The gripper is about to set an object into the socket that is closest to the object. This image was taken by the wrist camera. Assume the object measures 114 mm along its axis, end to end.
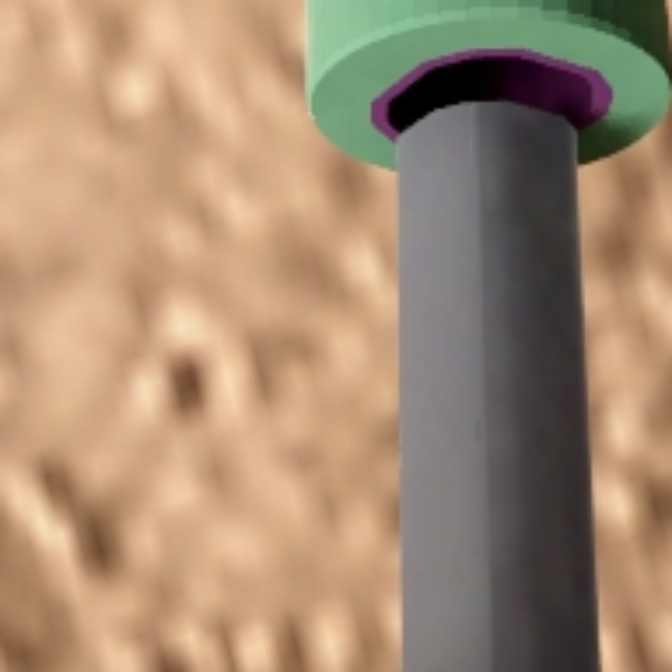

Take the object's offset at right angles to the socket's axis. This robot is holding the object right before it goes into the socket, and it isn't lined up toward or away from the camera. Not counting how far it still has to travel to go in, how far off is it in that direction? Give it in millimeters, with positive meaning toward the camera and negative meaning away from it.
-4.0 mm
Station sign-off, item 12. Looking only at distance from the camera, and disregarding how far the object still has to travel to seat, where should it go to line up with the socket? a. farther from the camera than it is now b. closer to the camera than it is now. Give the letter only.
b
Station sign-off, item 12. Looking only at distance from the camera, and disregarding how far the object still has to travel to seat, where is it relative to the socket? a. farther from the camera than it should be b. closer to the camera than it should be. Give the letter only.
a
